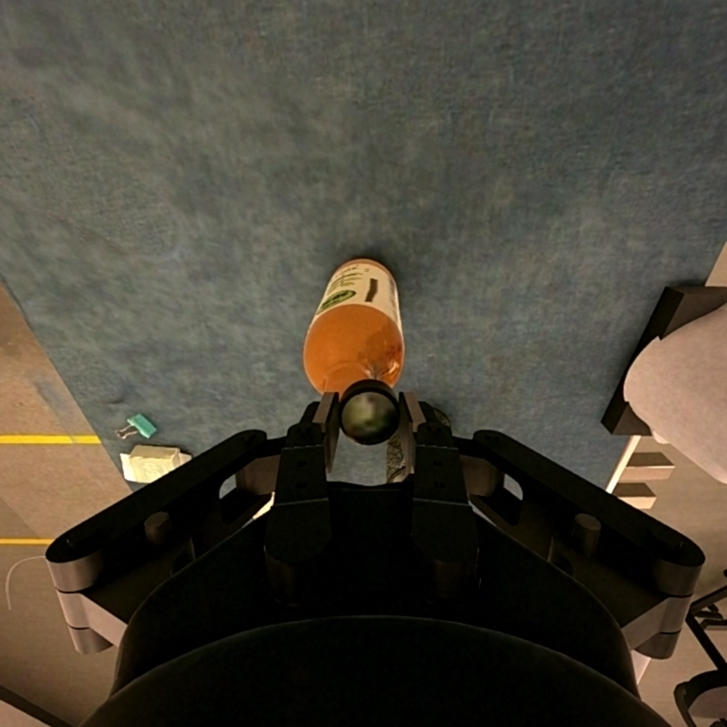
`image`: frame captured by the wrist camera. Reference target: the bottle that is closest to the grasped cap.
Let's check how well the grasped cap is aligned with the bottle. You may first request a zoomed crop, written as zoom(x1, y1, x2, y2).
zoom(300, 330, 450, 480)
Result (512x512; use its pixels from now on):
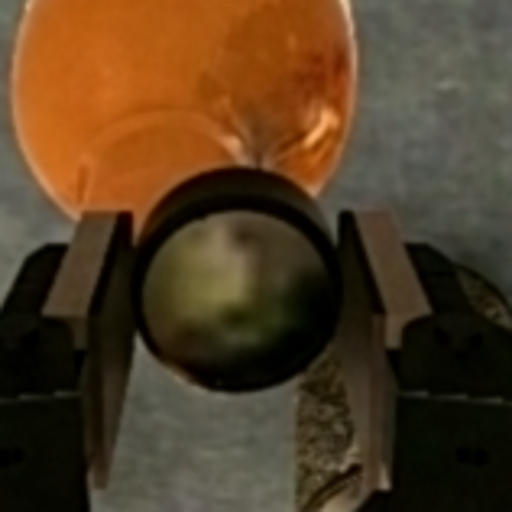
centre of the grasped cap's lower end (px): (236, 259)
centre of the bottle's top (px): (162, 238)
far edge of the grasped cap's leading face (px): (226, 352)
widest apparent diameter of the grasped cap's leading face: 201 px
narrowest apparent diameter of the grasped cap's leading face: 187 px
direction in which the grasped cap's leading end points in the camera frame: [0.03, -0.24, 0.97]
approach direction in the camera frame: [0.04, -0.51, 0.86]
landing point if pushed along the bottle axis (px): (237, 241)
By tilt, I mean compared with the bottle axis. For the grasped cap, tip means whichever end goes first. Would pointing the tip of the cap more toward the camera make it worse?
No
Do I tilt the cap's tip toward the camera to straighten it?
Yes.
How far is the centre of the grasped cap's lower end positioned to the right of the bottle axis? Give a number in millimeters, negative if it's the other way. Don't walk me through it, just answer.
11.3
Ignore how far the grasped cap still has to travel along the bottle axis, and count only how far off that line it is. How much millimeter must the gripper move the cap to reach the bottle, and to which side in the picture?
11.3 mm to the left
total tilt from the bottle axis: 16.4°
